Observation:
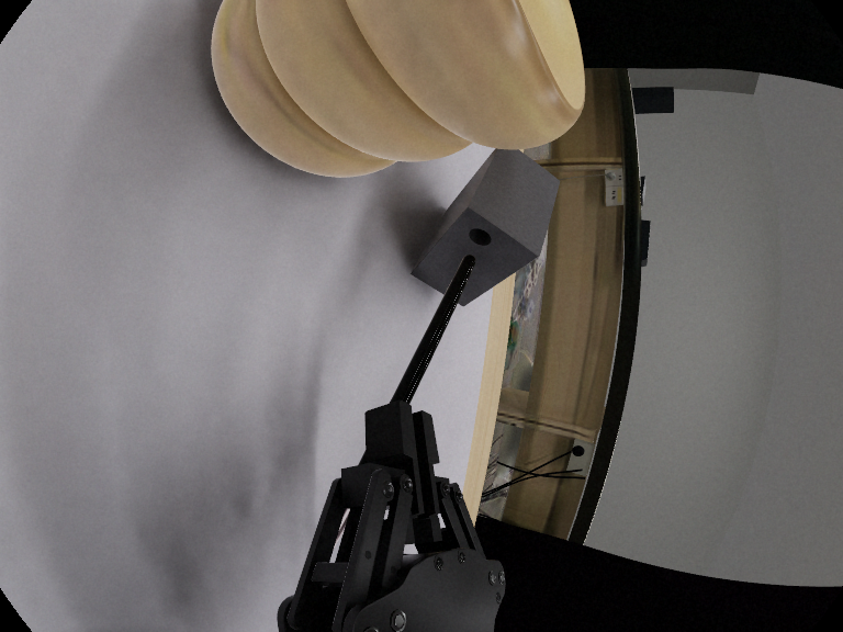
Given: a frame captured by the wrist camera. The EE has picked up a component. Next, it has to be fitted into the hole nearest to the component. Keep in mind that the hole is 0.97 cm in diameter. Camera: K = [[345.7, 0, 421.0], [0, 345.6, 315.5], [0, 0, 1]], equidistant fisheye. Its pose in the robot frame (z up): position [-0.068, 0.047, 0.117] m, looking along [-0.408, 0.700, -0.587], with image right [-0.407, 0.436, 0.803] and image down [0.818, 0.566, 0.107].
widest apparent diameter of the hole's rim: 23 px
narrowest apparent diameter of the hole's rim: 15 px

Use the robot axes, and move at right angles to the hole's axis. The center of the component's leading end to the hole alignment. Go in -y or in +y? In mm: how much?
-y, 5.1 mm
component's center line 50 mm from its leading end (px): [419, 364]

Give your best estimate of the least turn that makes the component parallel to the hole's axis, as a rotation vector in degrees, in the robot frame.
[0, -5, -6]
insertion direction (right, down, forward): [0.41, -0.82, 0.41]

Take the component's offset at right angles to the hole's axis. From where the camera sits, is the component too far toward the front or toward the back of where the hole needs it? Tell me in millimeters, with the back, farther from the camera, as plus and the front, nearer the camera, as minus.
+6.3 mm

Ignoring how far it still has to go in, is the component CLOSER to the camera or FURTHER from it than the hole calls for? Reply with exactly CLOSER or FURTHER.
FURTHER

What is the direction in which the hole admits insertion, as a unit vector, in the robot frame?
[-1.00, 0.00, 0.00]
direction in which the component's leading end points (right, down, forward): [0.43, -0.86, 0.27]
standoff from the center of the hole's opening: 5.9 mm
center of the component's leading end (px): [471, 255]

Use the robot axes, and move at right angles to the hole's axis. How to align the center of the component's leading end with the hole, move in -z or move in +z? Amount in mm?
+z, 3.6 mm
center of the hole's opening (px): [480, 237]
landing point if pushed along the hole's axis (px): [476, 245]

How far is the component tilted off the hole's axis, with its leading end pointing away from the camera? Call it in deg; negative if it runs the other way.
-8

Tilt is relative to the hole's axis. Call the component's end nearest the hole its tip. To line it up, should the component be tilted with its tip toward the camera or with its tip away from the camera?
Tilt it 8° with its tip away from the camera.
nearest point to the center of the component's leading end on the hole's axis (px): [475, 247]
